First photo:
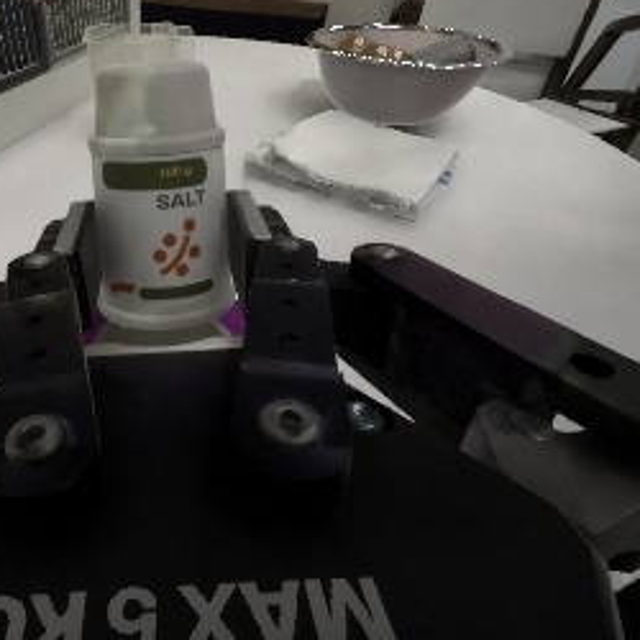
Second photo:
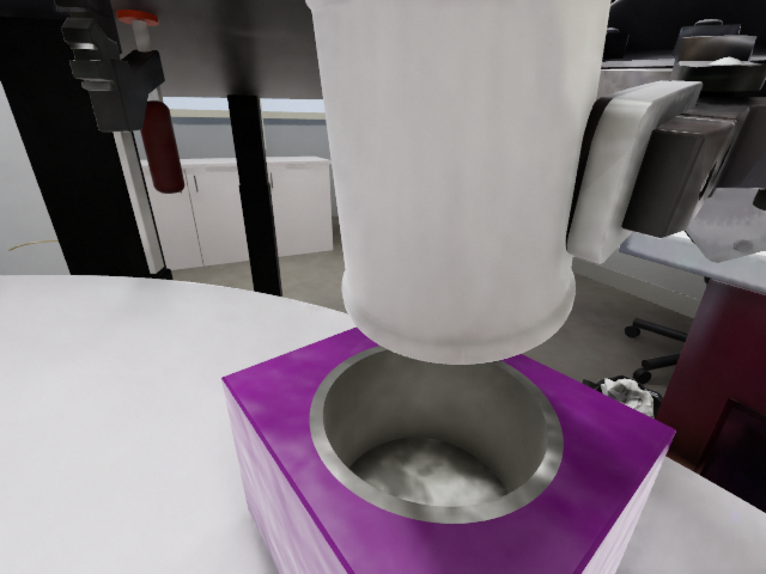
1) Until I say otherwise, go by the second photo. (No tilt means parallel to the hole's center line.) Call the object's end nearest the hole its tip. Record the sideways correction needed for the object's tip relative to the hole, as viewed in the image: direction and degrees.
Left, 5°

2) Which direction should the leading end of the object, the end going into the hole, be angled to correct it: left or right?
left

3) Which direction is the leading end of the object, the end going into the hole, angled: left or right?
right

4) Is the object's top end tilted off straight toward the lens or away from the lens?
Toward the lens, 15 degrees.

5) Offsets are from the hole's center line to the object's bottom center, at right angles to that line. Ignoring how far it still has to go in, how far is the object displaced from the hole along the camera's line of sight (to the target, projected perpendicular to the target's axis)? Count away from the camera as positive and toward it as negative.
+4 mm

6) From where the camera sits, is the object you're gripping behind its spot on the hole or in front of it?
Behind

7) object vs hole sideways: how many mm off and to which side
2 mm, right

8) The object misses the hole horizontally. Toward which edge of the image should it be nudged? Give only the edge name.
left
